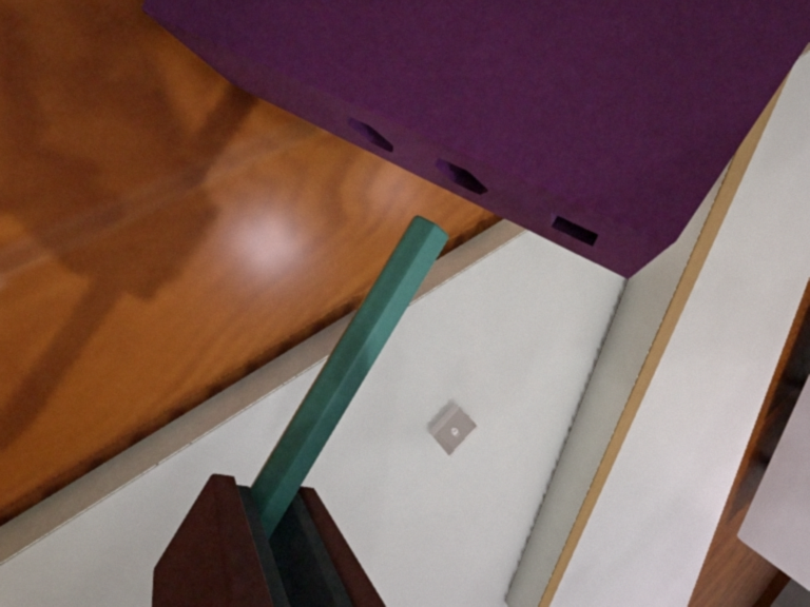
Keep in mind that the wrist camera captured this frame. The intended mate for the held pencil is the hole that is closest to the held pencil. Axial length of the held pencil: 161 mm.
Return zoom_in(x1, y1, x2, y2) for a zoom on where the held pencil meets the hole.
zoom_in(270, 90, 540, 360)
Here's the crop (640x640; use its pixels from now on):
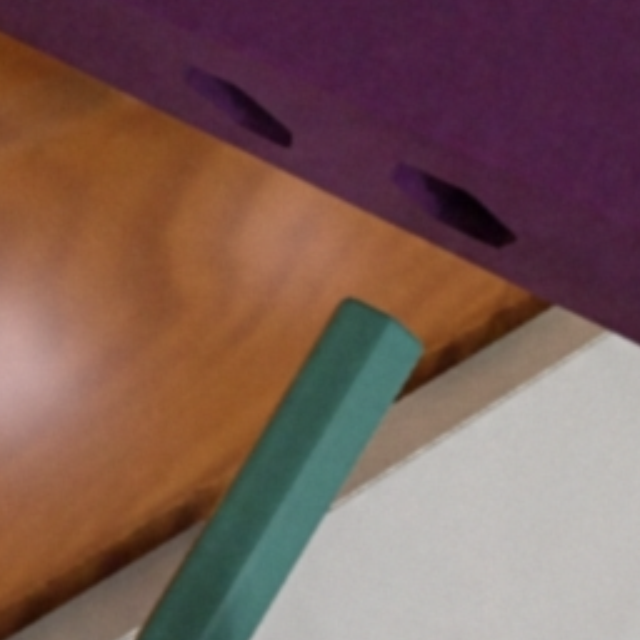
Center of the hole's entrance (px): (451,207)
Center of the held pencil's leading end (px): (381,323)
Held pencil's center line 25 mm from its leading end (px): (227,579)
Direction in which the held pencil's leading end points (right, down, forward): [0.51, -0.86, 0.03]
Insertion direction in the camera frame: [0.51, -0.85, -0.10]
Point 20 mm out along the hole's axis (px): (332,409)
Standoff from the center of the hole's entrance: 11.7 mm
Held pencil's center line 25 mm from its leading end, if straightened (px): (232,575)
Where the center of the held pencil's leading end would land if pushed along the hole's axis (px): (455,199)
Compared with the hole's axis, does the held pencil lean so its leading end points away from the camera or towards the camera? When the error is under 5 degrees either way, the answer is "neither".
Away
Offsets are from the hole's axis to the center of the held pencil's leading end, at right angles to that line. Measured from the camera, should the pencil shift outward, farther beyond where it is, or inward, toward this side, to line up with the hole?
Outward
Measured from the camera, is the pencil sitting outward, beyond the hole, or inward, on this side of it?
Inward
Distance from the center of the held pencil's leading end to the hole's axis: 2.9 mm
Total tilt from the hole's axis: 7.5 degrees
